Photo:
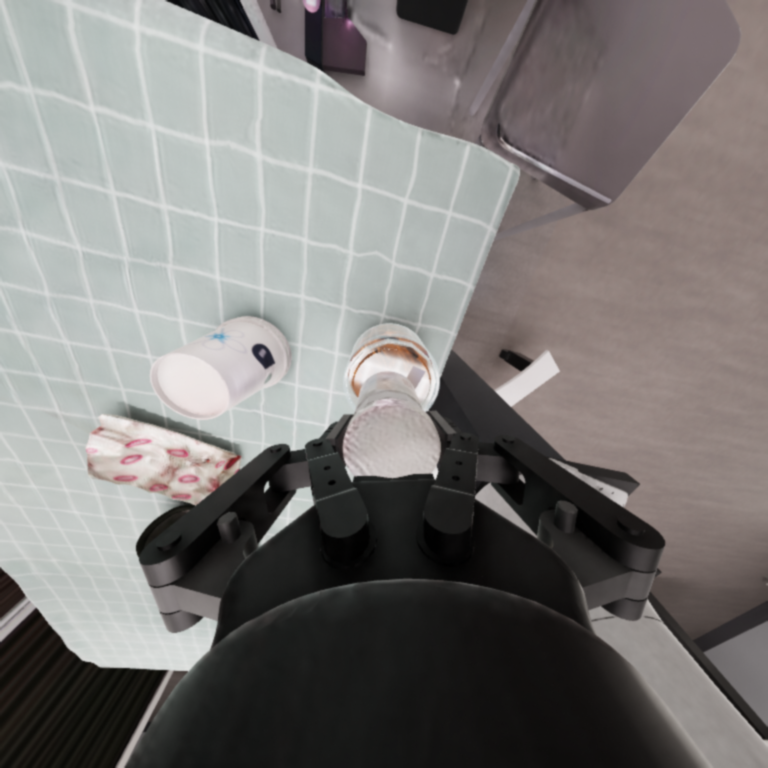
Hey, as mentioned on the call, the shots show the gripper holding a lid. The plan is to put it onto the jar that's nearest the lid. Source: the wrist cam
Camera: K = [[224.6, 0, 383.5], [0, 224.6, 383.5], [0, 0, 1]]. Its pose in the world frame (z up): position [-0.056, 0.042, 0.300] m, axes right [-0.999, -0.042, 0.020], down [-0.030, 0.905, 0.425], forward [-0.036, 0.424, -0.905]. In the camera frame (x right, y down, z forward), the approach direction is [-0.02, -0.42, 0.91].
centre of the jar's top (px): [389, 429]
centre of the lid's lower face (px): [391, 441]
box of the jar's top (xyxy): [353, 397, 425, 456]
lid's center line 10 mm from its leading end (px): [391, 450]
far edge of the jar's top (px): [391, 456]
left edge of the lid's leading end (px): [345, 443]
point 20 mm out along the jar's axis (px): [391, 449]
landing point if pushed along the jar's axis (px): [389, 425]
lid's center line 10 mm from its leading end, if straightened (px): [391, 452]

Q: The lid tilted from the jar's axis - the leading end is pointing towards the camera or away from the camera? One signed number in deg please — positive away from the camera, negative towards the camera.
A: 8.2

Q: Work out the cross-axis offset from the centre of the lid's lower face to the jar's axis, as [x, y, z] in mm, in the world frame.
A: [0.1, 3.1, 0.0]

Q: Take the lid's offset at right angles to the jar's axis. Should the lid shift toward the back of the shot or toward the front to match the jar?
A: Toward the back

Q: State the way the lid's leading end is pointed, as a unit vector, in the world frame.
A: [-0.03, 0.14, -0.99]

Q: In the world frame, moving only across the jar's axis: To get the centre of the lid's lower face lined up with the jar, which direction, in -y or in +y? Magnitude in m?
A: +y, 0.0031 m
